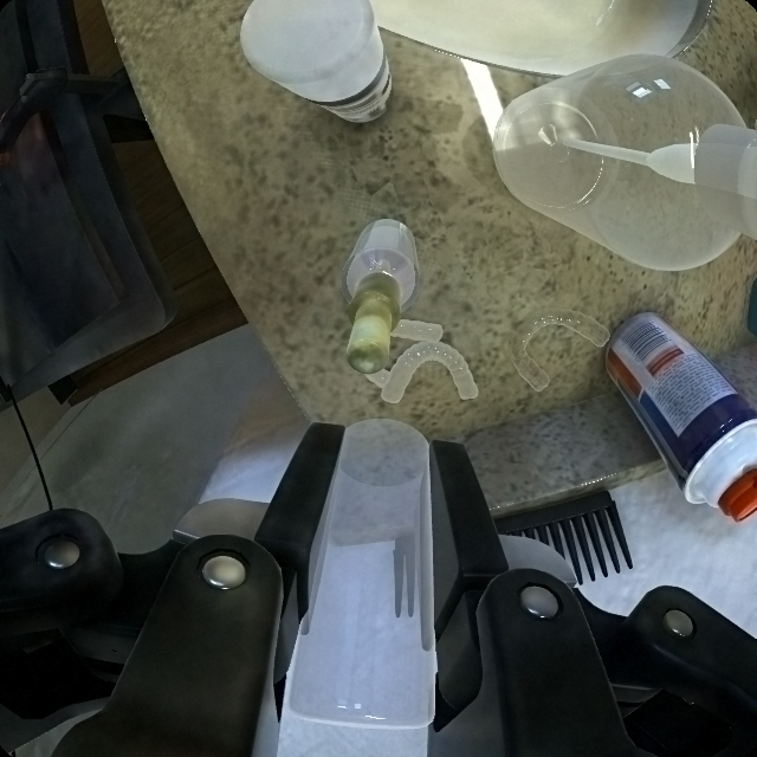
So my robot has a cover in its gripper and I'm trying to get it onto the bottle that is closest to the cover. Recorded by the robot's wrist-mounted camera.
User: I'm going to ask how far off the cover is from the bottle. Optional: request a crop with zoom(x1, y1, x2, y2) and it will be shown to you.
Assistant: zoom(60, 230, 530, 700)
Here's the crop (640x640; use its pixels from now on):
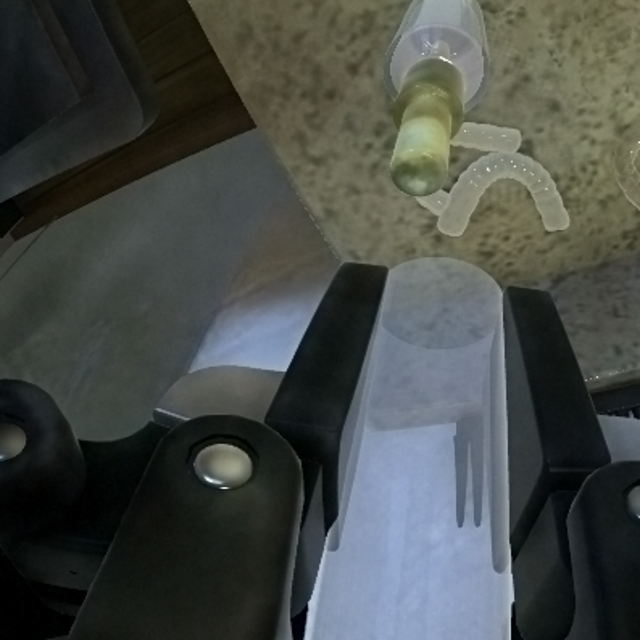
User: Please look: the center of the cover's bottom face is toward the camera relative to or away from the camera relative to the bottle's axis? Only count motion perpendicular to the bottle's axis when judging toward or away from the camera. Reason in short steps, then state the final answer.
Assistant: Leading end at (438, 307), bottle at (417, 175)
Gap along the axis ≈ 31.4 mm
Pushed straight on, it lands at (447, 197)
Its miss has a component of 17.8 px away from the camera
Scale that way ≈ 4.03 px/mm
Offset = 17.8 / 4.03 = 4.4 mm
=> Away
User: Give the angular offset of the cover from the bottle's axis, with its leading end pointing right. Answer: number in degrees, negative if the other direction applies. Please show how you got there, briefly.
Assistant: Leading end at (438, 307)
30 mm back along its center line: (423, 477)
If it were straight, that would be at (421, 481)
The difference has a component of 1.1 px right
At about 8.3 px/mm, that's 1.1 / 8.3 = 0.1 mm
Its tail end leans asin(0.1 / 30) = 0° that way
=> 0
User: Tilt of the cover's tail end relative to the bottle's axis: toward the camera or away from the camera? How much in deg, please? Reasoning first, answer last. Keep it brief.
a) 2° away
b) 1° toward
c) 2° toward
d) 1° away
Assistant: If it were straight, the cover would be seen about 47° from end-on
It's seen about 45° from end-on
Its tail end leans 47 - 45 = 2° toward the camera, so its leading end points away from the camera
=> c
